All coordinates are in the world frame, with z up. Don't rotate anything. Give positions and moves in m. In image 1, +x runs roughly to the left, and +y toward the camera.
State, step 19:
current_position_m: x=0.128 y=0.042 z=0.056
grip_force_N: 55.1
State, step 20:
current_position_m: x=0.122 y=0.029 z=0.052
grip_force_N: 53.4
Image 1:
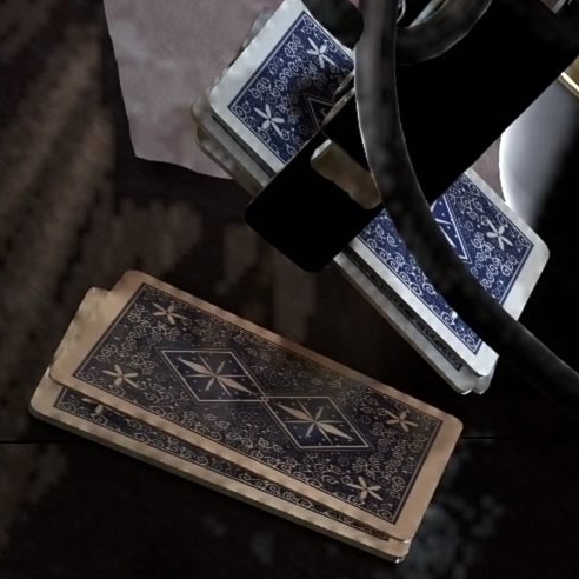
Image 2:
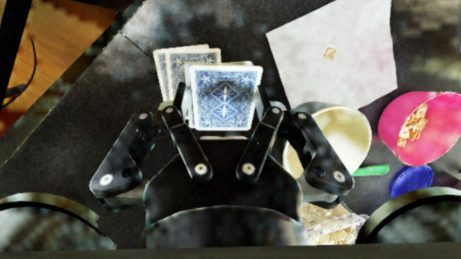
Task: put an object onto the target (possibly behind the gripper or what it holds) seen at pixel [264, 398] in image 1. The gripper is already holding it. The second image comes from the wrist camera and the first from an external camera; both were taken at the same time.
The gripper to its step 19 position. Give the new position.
x=0.128 y=0.042 z=0.056
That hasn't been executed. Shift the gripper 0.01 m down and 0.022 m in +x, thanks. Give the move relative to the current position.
x=0.022 y=0.000 z=-0.010
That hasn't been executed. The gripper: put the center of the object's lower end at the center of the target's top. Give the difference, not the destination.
x=0.007 y=0.023 z=-0.046
